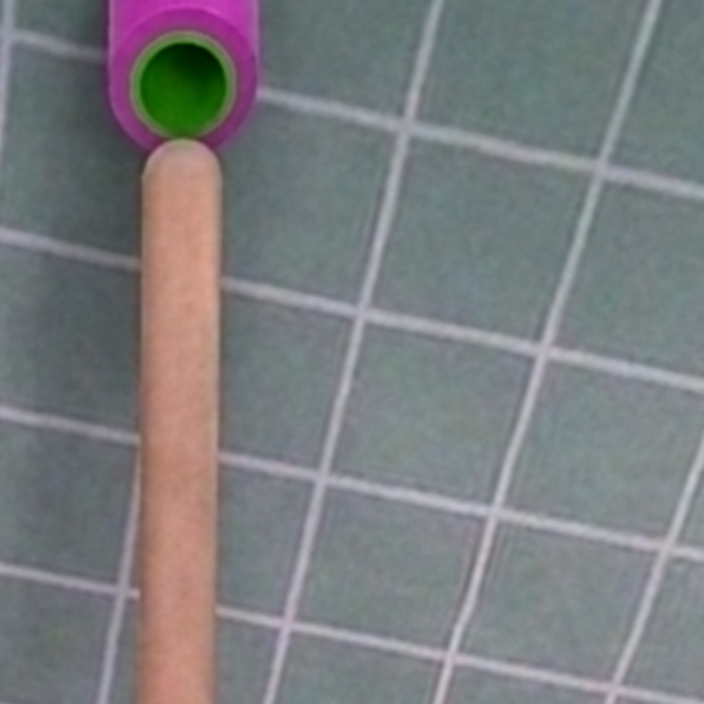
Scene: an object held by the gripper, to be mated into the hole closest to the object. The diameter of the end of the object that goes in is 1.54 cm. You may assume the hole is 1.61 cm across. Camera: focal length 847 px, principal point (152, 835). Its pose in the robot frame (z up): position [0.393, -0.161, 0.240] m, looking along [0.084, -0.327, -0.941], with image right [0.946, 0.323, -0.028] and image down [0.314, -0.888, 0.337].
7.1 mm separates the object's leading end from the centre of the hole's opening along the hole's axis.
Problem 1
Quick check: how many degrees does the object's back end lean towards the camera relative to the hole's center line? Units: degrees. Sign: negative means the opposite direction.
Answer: -10
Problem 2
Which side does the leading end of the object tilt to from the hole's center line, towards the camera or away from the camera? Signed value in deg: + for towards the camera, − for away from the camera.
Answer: 10
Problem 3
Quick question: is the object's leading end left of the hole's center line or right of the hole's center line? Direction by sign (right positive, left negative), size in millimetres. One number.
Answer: -0.1
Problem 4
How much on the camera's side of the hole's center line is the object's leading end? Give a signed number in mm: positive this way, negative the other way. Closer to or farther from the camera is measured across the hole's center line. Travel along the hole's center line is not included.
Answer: -7.4
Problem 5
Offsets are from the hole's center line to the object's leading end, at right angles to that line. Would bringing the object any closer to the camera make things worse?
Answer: No
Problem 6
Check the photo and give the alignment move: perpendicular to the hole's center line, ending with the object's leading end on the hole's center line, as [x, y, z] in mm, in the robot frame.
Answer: [-1.1, 3.3, 6.6]
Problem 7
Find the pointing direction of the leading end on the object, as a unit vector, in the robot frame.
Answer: [-0.31, 0.90, -0.31]
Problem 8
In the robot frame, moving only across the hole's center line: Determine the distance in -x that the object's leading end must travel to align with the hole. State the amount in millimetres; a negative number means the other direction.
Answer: 1.1
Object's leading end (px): (182, 159)
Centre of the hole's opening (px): (183, 88)
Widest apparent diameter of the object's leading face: 69 px
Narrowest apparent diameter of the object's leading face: 53 px
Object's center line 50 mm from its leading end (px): (179, 420)
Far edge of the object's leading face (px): (182, 184)
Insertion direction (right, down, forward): [0.01, -0.99, 0.14]
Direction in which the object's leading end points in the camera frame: [0.01, -1.00, -0.03]
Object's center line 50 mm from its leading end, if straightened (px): (182, 395)
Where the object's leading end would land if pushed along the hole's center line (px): (182, 127)
